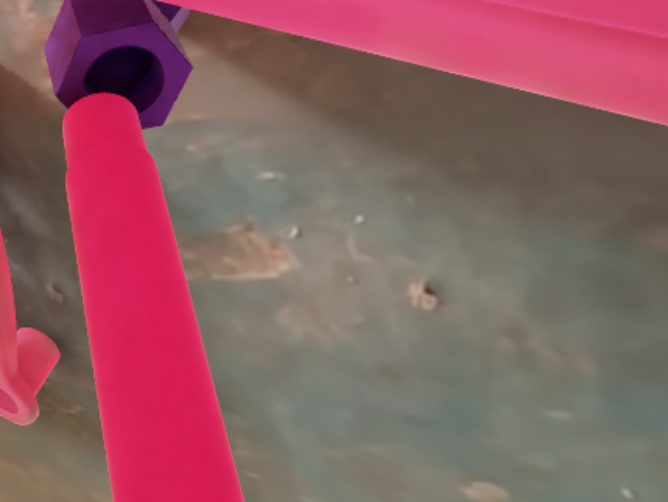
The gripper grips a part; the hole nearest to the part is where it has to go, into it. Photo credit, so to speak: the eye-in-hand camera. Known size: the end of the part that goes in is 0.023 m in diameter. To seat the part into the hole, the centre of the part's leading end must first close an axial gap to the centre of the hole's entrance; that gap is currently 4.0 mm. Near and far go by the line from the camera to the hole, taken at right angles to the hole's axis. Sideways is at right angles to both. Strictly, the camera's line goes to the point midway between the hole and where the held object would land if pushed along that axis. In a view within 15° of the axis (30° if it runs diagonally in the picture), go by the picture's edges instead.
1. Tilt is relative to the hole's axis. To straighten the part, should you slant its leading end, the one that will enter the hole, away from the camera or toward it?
away
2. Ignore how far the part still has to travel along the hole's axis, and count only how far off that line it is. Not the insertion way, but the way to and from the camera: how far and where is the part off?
8 mm too far from the camera
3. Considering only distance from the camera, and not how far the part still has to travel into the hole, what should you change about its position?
Move it closer to the camera
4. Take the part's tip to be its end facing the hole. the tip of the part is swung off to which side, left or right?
right
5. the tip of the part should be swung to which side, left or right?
left
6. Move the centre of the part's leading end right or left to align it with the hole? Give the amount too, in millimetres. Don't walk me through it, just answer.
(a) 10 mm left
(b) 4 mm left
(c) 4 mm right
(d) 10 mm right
d
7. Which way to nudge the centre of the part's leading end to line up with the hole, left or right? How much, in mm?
Right, 10 mm
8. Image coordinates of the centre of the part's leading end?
(99,121)
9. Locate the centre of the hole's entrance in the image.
(123,82)
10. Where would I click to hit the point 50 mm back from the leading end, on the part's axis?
(124,242)
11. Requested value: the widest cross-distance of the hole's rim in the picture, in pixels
84 px
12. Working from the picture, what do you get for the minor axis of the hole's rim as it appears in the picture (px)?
69 px
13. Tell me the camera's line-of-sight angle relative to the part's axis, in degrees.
41°
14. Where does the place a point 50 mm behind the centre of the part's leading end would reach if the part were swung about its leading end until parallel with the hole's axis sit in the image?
(129,220)
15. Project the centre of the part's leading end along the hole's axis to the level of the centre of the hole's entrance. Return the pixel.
(97,114)
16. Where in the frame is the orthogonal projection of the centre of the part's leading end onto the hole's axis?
(126,89)
